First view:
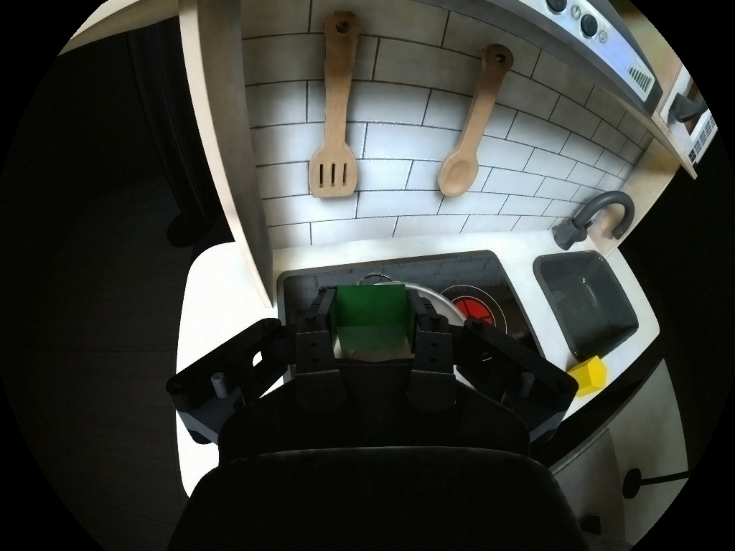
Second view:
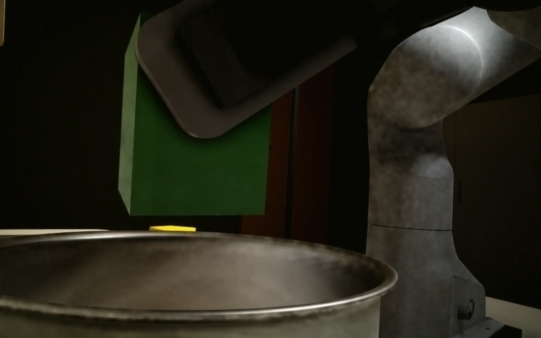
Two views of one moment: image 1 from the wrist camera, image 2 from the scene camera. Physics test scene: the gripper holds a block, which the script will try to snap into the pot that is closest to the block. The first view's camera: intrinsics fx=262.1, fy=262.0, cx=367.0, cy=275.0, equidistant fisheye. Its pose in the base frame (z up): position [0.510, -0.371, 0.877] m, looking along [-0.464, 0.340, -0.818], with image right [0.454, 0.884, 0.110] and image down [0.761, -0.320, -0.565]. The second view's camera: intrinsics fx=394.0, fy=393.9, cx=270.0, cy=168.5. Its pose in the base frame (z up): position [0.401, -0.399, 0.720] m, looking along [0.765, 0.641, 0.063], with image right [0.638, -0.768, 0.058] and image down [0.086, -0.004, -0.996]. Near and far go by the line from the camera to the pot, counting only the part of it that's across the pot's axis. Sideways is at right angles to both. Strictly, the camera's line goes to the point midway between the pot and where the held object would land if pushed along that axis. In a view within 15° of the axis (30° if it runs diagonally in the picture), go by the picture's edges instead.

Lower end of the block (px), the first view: (371, 331)
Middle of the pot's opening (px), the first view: (406, 352)
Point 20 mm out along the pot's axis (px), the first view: (413, 342)
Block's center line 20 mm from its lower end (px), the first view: (371, 317)
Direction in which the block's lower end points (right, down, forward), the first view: [0.00, 0.60, 0.80]
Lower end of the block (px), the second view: (181, 200)
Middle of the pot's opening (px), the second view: (189, 252)
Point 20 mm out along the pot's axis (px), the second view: (194, 186)
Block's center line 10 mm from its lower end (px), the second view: (184, 158)
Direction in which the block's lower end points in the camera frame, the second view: [-0.07, 1.00, 0.05]
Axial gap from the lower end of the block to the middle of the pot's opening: 16 mm
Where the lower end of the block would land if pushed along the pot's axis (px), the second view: (176, 270)
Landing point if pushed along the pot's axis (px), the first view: (368, 340)

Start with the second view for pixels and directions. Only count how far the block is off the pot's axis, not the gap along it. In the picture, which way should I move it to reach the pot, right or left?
right

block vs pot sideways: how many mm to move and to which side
3 mm, right

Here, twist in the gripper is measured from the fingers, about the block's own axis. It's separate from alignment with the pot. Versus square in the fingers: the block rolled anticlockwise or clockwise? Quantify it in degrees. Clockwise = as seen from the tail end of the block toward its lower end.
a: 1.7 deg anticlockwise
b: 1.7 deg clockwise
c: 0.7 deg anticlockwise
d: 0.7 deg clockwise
a

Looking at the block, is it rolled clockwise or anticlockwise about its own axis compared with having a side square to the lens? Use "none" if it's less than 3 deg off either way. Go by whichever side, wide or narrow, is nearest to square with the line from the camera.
Anticlockwise

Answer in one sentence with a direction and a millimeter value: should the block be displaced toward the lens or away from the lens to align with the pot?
It should be displaced 29 mm away from the lens.

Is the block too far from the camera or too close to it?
Too close to the camera, by 29 mm.

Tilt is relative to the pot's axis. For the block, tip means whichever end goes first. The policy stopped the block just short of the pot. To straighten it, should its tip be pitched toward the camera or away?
Its tip should be pitched toward the camera.

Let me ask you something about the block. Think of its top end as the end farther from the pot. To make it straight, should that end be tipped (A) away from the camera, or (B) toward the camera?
A

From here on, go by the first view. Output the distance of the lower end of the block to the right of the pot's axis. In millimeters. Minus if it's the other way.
-28

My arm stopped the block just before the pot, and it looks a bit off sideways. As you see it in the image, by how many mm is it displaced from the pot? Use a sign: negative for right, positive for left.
+28 mm
